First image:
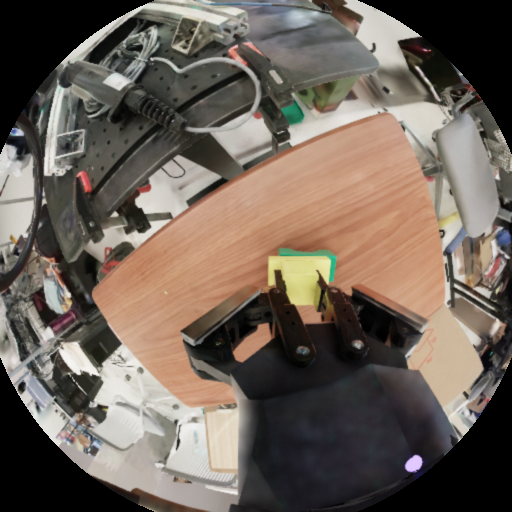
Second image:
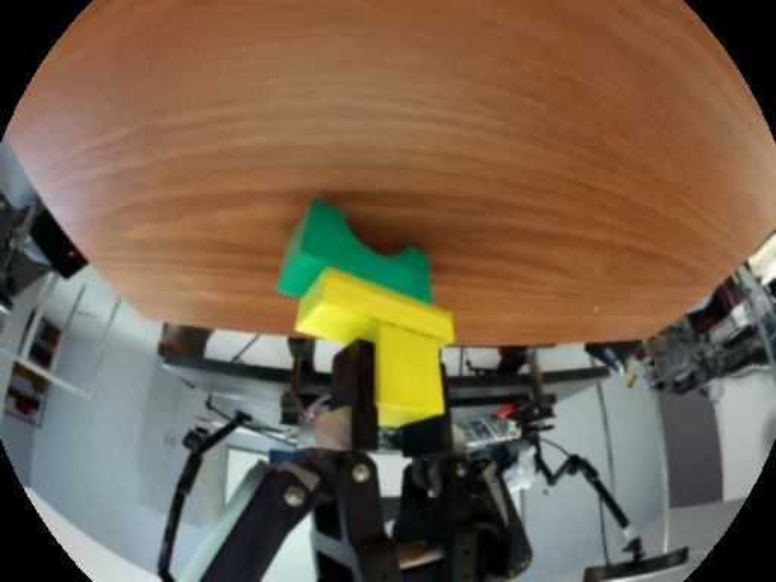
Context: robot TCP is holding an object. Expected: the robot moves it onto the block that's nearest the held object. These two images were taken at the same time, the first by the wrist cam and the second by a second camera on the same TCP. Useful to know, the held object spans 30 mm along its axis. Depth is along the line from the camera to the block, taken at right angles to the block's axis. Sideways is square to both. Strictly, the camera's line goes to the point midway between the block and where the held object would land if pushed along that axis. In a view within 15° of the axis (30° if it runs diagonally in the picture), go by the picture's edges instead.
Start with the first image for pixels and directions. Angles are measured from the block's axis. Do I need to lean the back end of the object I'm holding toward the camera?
Yes.
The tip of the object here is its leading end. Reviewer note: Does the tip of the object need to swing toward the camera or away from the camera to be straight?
The tip needs to swing 5° away from the camera.
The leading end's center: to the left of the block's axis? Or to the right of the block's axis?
left
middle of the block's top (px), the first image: x=299, y=274
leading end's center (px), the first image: x=294, y=274
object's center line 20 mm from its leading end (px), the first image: x=297, y=284
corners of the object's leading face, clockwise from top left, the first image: x=279, y=260, x=310, y=260, x=307, y=288, x=278, y=288
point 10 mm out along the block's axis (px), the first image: x=301, y=278
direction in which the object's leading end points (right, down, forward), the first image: [0.05, -0.33, 0.94]
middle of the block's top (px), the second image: x=376, y=338
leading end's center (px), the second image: x=388, y=345
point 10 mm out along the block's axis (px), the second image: x=376, y=361
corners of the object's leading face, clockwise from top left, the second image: x=340, y=349, x=377, y=319, x=438, y=340, x=395, y=364
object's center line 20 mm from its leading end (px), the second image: x=389, y=392
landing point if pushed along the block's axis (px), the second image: x=388, y=341
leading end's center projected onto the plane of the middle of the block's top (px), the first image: x=294, y=274
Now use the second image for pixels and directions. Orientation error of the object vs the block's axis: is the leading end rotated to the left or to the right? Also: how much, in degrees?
left, 2°
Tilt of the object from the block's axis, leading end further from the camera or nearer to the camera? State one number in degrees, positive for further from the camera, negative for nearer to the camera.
5
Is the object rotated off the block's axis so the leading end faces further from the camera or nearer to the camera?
further
